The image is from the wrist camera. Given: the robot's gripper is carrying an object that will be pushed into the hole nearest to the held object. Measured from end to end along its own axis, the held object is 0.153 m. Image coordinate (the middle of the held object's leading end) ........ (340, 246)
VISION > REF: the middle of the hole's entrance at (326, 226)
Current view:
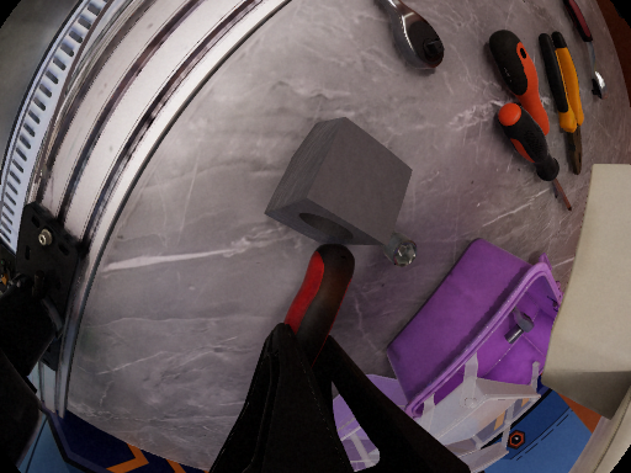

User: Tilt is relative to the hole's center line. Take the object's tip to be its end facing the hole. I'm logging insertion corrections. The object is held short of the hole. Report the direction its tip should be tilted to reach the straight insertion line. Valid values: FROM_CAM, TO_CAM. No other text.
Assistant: TO_CAM
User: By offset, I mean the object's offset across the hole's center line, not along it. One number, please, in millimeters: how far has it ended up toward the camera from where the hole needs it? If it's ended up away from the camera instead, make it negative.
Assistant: -7.2 mm
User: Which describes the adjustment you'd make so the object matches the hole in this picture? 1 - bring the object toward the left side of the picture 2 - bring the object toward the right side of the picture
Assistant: 1
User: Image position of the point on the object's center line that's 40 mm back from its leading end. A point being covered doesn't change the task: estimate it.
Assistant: (304, 330)
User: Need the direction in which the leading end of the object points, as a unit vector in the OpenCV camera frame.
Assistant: [0.38, -0.89, 0.25]
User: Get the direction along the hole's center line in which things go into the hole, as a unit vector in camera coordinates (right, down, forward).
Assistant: [0.39, -0.90, 0.19]
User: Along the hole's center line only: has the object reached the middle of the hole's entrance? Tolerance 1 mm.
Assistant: No
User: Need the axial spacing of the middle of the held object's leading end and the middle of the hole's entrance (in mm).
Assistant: 4.0 mm
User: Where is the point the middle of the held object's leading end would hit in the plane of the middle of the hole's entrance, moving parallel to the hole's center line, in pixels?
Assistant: (343, 238)
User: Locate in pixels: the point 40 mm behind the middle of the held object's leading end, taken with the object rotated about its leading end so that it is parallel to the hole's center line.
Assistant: (304, 329)
